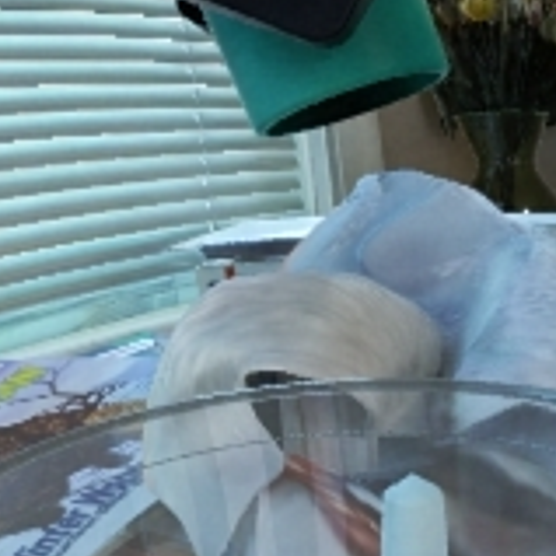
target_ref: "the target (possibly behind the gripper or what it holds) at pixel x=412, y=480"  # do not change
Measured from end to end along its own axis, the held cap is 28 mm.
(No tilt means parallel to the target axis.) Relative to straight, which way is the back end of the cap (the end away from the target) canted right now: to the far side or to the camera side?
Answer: Far side

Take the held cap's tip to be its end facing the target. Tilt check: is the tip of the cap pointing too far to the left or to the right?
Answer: right

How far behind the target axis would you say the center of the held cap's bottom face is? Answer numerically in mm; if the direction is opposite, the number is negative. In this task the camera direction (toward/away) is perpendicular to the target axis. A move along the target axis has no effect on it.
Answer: -3.1

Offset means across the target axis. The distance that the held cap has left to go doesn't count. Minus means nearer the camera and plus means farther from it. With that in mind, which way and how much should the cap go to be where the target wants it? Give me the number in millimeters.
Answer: +3.1 mm
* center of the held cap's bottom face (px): [354, 107]
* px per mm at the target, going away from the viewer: 3.4
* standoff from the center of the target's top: 35.9 mm
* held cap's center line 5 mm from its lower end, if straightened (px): [346, 53]
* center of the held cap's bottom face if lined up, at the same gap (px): [384, 108]
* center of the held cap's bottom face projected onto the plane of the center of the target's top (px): [386, 491]
